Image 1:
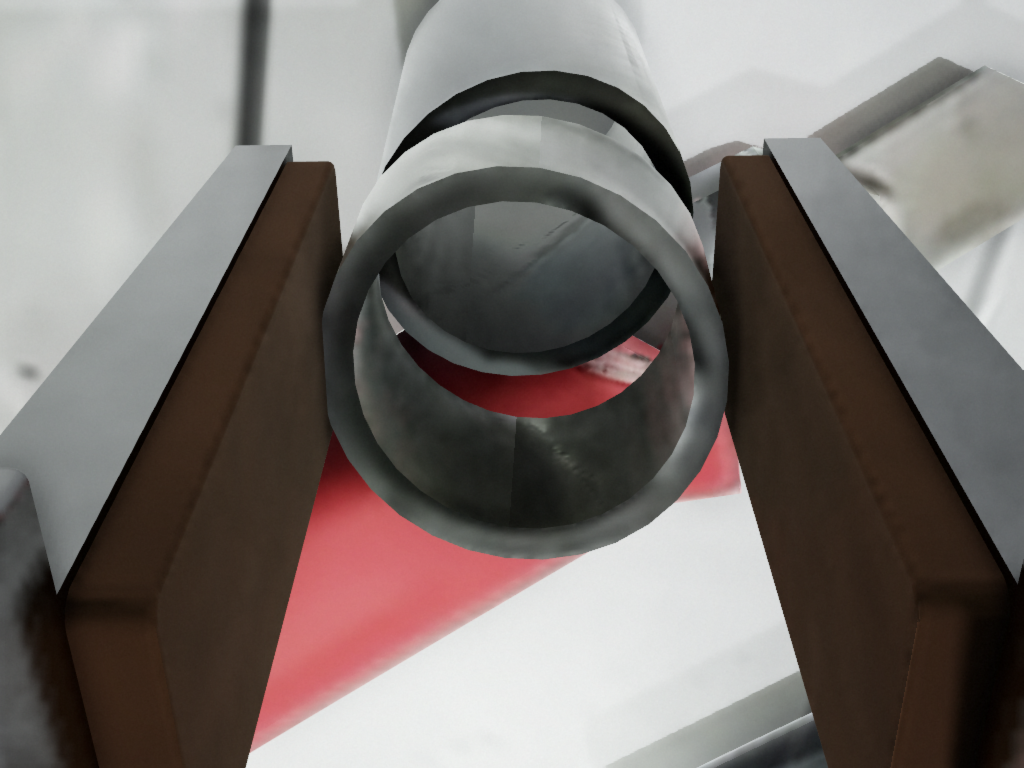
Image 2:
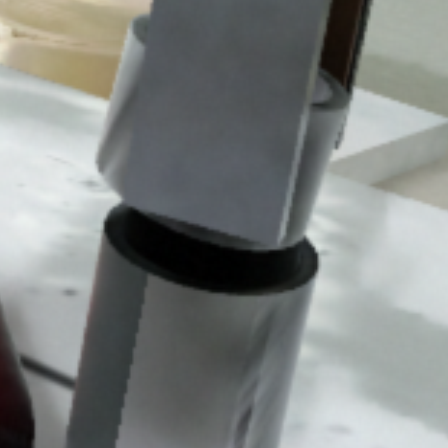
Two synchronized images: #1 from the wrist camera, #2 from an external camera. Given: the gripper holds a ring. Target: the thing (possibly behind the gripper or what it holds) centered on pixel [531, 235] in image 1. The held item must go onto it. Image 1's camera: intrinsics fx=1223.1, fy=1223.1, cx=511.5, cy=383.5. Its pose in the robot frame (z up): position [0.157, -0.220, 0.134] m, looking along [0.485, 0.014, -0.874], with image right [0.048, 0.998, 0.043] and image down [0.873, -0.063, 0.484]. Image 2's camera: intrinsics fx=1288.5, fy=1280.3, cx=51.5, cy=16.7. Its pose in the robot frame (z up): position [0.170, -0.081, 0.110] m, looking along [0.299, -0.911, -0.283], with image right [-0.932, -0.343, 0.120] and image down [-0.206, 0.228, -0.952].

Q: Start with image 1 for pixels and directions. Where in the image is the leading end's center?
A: (527, 282)

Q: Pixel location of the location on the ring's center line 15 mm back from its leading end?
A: (526, 350)

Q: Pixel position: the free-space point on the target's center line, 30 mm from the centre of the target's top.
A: (561, 437)

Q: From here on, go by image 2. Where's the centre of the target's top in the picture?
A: (210, 238)

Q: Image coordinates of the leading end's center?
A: (201, 195)

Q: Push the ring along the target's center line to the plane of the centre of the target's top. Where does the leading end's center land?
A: (195, 231)

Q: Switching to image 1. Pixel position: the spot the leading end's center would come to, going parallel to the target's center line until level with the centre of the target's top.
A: (524, 258)

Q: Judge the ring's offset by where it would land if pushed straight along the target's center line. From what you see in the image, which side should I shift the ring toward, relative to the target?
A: The right

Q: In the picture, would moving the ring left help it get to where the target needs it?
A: No

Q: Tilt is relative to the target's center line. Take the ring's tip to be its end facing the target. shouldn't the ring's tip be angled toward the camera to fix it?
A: yes

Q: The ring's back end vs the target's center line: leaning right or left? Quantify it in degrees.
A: Left, 2.3°

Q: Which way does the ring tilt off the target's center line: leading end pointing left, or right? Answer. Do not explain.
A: Right

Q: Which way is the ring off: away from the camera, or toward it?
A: away

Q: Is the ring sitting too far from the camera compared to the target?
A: Yes

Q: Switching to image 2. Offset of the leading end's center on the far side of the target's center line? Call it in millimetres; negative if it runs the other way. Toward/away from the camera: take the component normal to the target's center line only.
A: 0.9

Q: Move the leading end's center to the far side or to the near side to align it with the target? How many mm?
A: Near side, 0.9 mm
